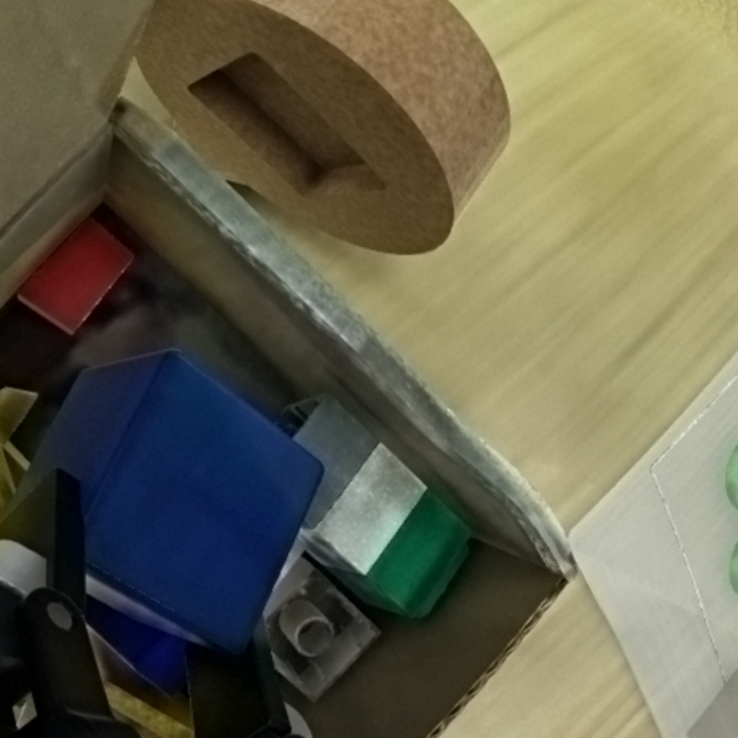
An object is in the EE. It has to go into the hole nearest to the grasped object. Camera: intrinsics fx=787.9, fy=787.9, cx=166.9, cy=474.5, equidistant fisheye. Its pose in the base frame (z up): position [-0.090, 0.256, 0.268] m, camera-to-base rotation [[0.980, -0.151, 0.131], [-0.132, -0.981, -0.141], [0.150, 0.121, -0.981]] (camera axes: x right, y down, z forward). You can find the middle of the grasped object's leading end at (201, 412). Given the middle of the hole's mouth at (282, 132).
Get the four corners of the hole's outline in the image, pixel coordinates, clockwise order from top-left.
(184, 87), (253, 50), (390, 189), (303, 198)
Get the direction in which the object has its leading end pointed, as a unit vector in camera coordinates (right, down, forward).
[0.44, -0.86, 0.24]
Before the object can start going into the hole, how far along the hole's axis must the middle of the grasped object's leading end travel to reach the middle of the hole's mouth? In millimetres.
75.8 mm
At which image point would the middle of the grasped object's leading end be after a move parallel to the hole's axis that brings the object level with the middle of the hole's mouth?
(374, 176)
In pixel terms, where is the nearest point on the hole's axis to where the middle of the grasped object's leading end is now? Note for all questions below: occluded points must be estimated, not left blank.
(112, 352)
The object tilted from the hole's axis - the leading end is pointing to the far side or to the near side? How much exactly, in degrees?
Far side, 15°
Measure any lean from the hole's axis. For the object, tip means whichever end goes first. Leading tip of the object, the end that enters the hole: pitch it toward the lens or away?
Toward the lens
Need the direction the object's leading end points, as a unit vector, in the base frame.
[0.59, 0.76, -0.27]
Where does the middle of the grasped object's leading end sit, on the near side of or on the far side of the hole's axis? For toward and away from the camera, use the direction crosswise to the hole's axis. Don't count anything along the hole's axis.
Near side
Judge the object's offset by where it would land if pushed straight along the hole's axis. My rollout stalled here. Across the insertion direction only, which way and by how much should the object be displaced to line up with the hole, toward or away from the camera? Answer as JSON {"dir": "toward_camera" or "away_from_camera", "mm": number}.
{"dir": "away_from_camera", "mm": 13.2}
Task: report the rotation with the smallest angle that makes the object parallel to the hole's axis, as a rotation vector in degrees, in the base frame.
[11, -11, -6]
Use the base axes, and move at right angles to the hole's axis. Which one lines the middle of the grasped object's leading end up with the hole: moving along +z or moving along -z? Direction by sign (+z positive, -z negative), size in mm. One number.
-16.0
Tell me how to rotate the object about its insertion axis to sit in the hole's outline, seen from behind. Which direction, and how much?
Counterclockwise, 2 degrees
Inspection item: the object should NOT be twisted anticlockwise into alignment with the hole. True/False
False
